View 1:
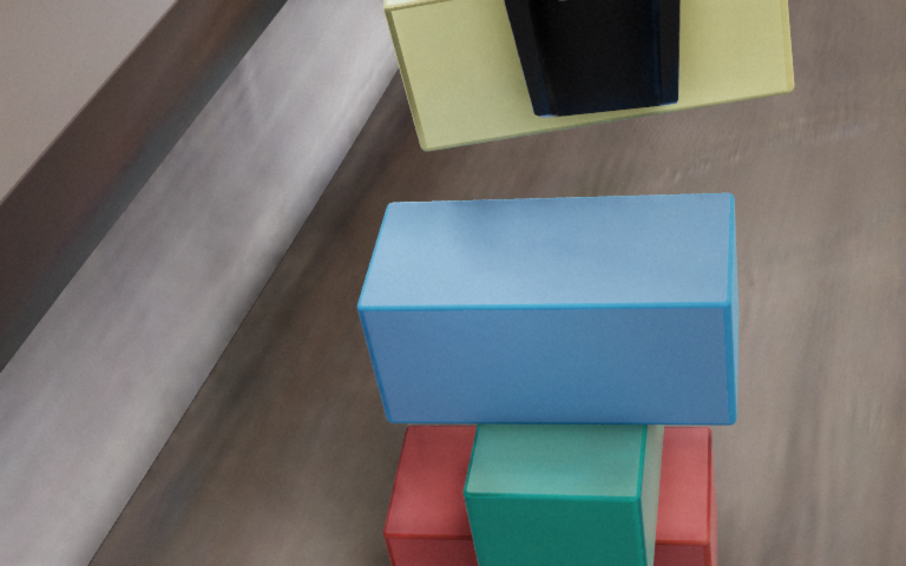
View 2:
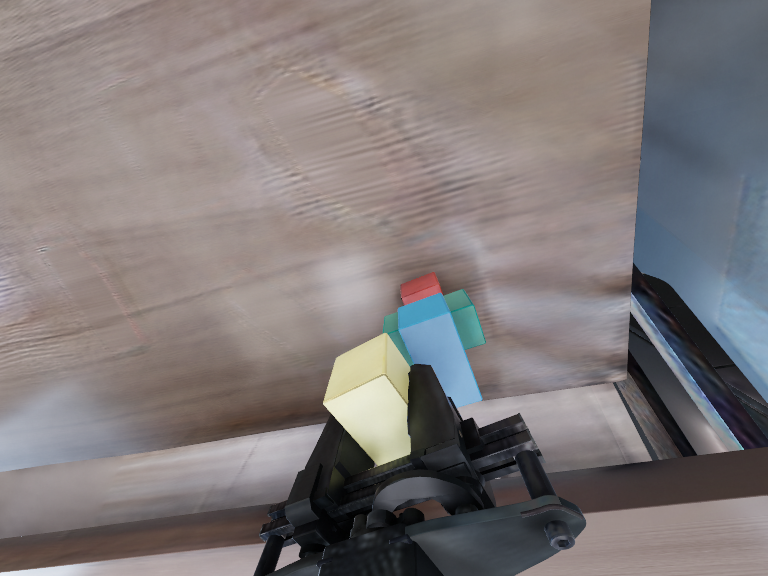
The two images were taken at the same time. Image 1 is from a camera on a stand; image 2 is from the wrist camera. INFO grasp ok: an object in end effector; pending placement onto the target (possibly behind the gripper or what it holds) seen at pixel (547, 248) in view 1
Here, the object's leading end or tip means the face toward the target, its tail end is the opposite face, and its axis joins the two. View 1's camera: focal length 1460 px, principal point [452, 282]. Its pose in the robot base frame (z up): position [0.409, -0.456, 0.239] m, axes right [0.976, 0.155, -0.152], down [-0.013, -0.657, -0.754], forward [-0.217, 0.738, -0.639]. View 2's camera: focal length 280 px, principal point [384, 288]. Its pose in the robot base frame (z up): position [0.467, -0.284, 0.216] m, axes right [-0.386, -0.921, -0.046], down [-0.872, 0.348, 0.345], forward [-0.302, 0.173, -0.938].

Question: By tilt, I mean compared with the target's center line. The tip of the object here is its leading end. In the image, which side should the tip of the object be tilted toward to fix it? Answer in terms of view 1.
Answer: Left
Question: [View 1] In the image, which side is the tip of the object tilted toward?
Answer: Right
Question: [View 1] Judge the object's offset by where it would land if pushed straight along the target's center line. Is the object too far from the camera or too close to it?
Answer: Too far from the camera, by 23.8 mm.
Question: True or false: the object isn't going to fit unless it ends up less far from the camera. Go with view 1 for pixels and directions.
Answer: True
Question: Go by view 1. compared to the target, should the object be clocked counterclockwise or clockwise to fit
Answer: clockwise
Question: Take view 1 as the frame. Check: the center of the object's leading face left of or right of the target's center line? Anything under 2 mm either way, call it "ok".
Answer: Right
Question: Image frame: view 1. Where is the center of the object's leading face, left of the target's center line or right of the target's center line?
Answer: Right
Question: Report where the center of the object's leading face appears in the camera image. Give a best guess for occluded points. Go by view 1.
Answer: [599, 78]
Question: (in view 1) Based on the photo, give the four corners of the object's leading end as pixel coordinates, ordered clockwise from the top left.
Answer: [426, 63], [769, 5], [795, 95], [421, 155]
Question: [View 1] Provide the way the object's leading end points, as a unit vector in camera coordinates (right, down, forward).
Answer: [0.20, 0.74, 0.64]
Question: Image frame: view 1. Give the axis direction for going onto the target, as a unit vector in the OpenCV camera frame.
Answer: [0.15, 0.75, 0.64]
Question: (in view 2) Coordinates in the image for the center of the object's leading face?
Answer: [393, 389]
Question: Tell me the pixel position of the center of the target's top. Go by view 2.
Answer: [442, 366]
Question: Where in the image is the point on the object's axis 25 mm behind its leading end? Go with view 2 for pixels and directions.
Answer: [394, 432]
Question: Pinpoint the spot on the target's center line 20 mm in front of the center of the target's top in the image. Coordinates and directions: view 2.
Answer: [448, 392]
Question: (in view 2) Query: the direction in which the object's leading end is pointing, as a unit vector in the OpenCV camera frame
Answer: [0.01, -0.39, 0.92]
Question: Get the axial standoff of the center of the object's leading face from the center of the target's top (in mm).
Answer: 16.2 mm
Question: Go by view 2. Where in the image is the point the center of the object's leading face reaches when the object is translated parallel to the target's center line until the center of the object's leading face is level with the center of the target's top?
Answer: [393, 369]
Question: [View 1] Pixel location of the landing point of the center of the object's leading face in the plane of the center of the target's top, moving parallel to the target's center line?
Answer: [607, 155]
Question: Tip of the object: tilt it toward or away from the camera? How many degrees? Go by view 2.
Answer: Away, 2.7°
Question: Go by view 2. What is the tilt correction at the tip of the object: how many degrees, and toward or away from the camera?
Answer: 2.7° away from the camera
